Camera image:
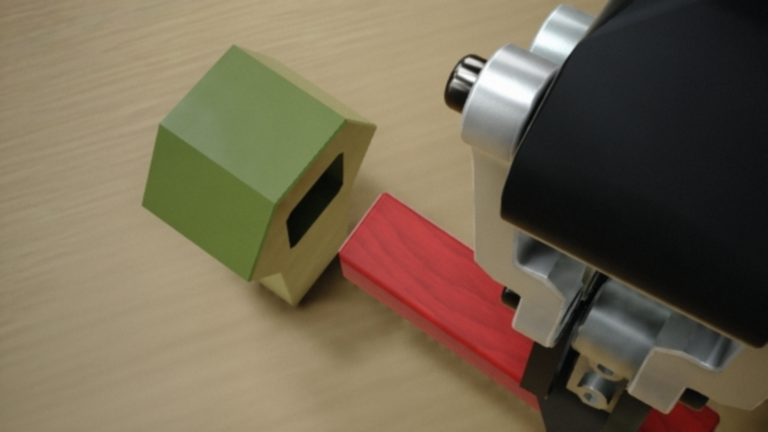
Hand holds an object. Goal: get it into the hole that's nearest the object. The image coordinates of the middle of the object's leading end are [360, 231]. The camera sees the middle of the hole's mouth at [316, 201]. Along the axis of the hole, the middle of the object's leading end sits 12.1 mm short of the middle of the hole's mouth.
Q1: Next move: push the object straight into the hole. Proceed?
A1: Not yet. Twist the object 6° clockwise, as seen from its rear end. Then slide it straight in.
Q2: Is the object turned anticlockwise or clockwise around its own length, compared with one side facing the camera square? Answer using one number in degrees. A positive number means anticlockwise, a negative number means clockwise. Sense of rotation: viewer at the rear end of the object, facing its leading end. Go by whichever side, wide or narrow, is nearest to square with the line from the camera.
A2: -12
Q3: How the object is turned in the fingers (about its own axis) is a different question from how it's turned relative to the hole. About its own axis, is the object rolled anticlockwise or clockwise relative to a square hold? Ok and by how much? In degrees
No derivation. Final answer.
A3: 17° anticlockwise
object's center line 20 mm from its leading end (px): [436, 283]
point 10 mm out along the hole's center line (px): [352, 226]
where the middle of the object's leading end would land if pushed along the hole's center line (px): [316, 201]
